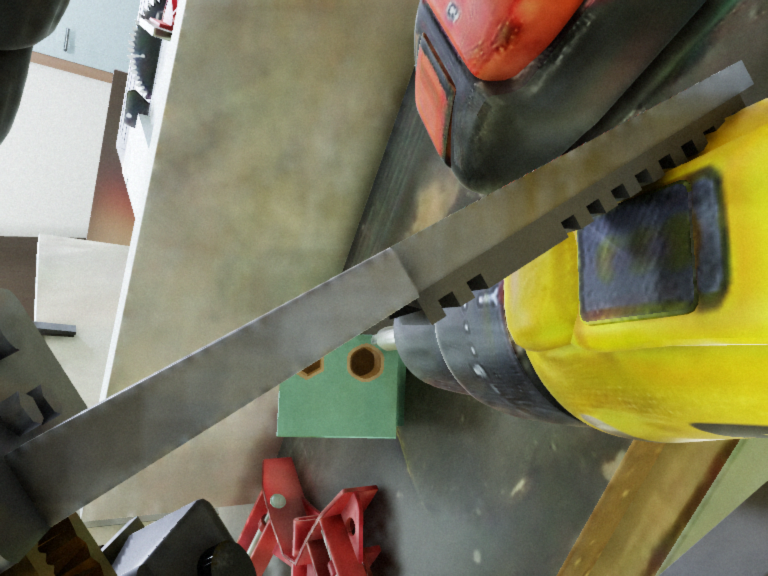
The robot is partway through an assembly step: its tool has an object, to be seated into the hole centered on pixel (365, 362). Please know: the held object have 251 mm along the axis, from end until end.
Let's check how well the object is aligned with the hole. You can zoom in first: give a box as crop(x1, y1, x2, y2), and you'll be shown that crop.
crop(300, 280, 420, 400)
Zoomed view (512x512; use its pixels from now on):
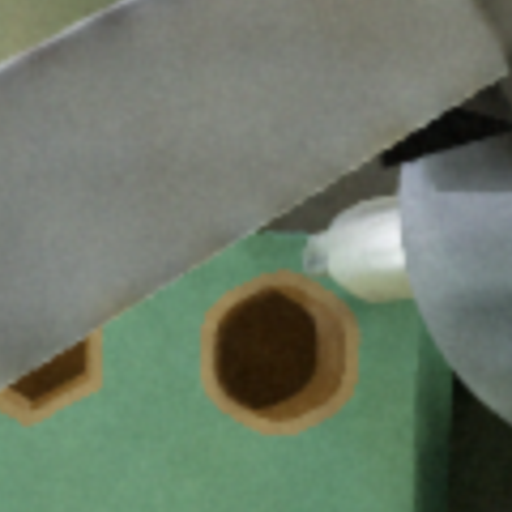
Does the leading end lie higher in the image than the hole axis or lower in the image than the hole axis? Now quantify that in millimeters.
Higher, 10 mm
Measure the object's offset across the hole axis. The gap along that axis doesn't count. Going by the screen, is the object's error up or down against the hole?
The error is up on the screen.
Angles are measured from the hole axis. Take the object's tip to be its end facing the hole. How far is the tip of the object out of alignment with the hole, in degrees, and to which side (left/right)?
13 degrees, left
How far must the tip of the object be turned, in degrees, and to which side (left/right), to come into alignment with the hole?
13 degrees, right
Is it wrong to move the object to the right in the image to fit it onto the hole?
Yes
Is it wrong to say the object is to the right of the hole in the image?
No
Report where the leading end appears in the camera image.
[308, 259]
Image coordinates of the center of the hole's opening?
[280, 353]
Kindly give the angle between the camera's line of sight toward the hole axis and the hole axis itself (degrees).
5°
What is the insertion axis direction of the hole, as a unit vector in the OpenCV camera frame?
[-0.12, 0.11, 0.99]
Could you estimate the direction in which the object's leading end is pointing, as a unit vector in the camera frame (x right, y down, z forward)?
[-0.35, 0.14, 0.93]
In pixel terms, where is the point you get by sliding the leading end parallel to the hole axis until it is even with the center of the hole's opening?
[305, 260]
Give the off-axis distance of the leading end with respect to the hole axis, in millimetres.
10 mm
